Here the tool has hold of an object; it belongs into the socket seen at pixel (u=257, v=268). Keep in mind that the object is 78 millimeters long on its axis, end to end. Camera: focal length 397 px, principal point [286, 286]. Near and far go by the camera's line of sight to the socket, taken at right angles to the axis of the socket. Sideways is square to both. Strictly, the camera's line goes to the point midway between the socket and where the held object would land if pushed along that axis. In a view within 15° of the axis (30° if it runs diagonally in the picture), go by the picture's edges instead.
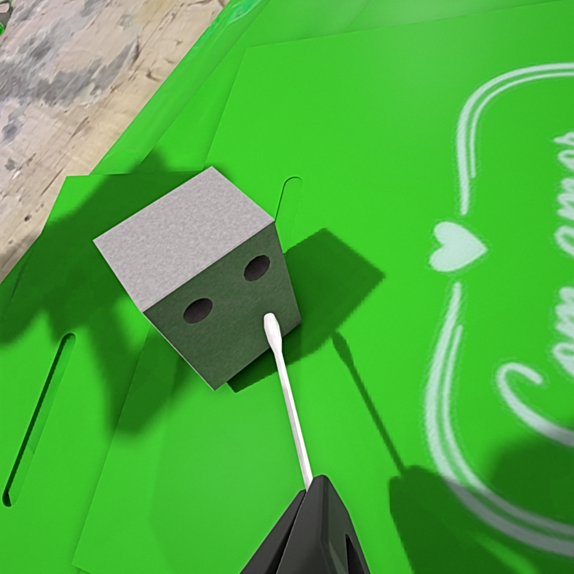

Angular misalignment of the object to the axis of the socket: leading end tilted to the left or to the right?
right
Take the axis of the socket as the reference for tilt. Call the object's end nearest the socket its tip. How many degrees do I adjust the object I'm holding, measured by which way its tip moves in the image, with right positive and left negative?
-23°
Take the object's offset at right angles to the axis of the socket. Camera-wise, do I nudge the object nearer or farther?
nearer
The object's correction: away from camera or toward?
Toward the camera.
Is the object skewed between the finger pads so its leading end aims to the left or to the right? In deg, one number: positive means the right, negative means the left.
-1
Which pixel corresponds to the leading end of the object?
[268, 313]
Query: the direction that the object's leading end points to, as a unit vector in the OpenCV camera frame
[-0.22, -0.75, 0.62]
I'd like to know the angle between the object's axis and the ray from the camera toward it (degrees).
55°
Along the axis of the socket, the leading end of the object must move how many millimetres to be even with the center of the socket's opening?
6.2 mm
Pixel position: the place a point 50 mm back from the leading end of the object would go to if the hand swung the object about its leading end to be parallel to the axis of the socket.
[374, 427]
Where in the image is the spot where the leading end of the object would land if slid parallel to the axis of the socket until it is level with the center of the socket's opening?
[258, 302]
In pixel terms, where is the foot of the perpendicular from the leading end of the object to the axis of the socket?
[268, 279]
